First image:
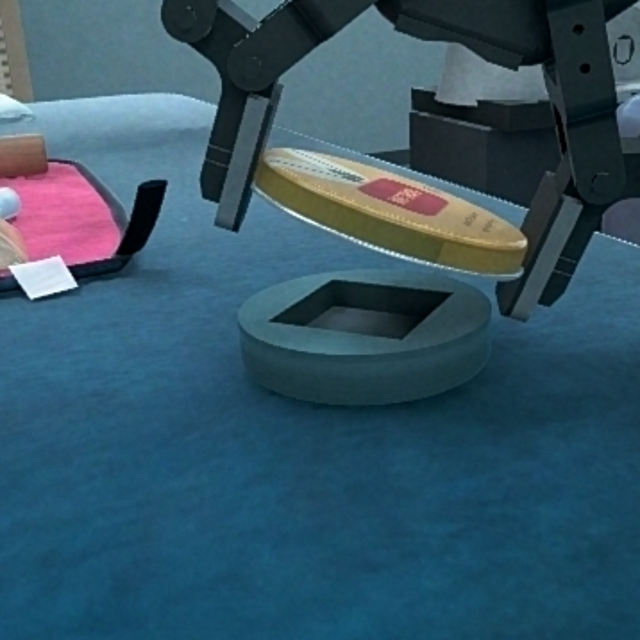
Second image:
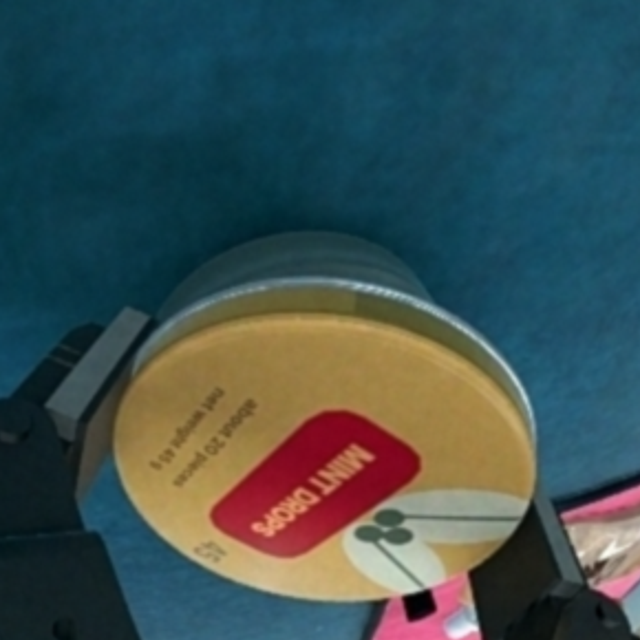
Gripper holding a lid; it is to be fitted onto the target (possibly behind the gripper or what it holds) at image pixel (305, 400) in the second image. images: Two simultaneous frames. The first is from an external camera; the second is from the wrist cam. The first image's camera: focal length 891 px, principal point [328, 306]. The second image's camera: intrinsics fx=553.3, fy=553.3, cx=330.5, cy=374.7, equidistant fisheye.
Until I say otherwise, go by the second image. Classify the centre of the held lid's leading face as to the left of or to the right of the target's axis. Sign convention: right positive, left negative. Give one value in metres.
0.000
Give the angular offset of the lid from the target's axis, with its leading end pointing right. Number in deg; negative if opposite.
+18
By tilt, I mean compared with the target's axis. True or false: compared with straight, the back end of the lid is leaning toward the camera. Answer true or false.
true
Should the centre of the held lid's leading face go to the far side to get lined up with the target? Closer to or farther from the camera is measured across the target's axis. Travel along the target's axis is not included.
yes
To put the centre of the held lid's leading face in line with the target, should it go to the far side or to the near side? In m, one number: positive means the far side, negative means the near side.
+0.012
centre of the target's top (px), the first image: [363, 306]
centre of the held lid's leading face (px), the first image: [385, 224]
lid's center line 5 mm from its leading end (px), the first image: [391, 207]
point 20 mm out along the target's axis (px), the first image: [361, 240]
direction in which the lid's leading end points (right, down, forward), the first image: [-0.31, 0.91, 0.29]
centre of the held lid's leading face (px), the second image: [323, 463]
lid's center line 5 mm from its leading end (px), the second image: [320, 484]
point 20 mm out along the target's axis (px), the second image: [326, 467]
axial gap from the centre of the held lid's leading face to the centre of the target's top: 0.027 m
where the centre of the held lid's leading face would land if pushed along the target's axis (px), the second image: [292, 366]
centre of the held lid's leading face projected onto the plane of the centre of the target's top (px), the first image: [388, 316]
